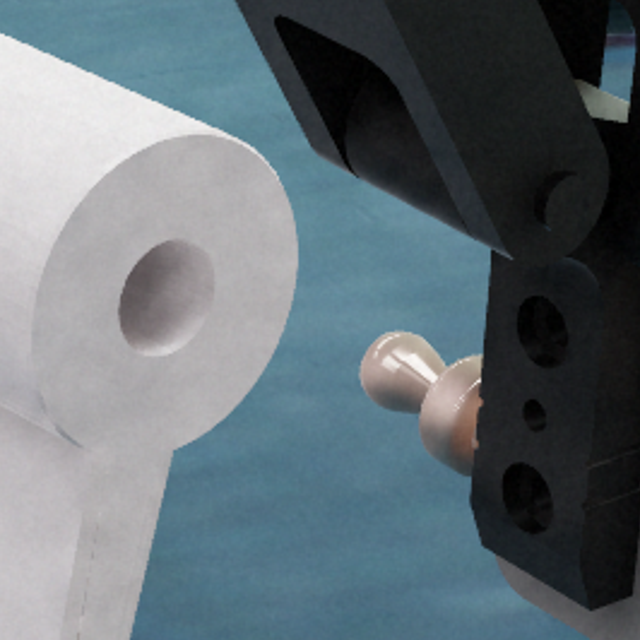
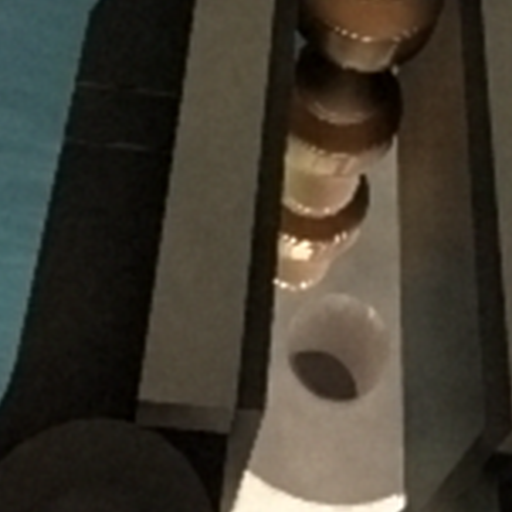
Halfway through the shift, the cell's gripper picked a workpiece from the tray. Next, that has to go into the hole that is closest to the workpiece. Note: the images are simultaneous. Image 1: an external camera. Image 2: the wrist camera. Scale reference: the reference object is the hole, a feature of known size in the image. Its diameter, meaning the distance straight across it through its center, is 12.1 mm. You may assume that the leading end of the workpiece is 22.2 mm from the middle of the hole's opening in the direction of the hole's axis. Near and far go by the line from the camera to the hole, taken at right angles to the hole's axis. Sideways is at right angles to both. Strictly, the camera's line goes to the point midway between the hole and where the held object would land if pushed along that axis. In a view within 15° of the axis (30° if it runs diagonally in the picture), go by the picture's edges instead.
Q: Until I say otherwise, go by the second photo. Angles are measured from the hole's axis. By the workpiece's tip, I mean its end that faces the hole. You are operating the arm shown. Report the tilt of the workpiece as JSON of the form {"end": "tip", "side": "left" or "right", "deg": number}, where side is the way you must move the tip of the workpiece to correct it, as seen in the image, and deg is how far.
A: {"end": "tip", "side": "left", "deg": 2}

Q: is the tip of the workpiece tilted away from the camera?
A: no

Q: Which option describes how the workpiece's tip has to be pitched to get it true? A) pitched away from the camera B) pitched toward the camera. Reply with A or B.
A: A

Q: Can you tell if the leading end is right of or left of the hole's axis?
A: left
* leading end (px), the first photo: [380, 360]
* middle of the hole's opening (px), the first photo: [167, 297]
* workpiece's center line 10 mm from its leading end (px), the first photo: [450, 401]
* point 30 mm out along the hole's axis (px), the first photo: [368, 396]
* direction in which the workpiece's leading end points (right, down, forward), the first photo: [-0.61, -0.36, 0.71]
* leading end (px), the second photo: [290, 262]
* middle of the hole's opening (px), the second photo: [338, 346]
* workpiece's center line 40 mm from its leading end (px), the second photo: [354, 36]
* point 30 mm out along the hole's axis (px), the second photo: [386, 252]
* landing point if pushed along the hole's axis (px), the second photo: [266, 330]
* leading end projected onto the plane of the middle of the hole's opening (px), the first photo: [233, 289]
